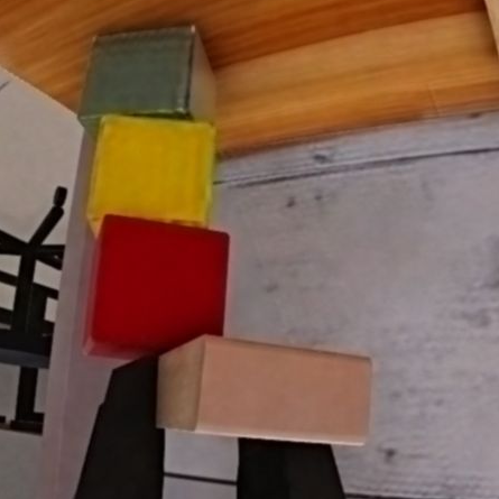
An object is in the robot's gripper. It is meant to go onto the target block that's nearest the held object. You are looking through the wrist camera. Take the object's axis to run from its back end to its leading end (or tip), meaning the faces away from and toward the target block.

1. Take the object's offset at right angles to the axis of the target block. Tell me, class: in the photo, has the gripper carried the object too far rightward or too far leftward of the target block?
It has carried it too far rightward.
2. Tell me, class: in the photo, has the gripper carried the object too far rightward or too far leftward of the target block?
It has carried it too far rightward.
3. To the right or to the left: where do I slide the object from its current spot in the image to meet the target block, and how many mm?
To the left, 15.3 mm
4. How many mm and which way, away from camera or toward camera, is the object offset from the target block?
5.6 mm toward the camera.
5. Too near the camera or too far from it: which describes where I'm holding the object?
Too near the camera.
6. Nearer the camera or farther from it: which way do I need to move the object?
Farther from it.
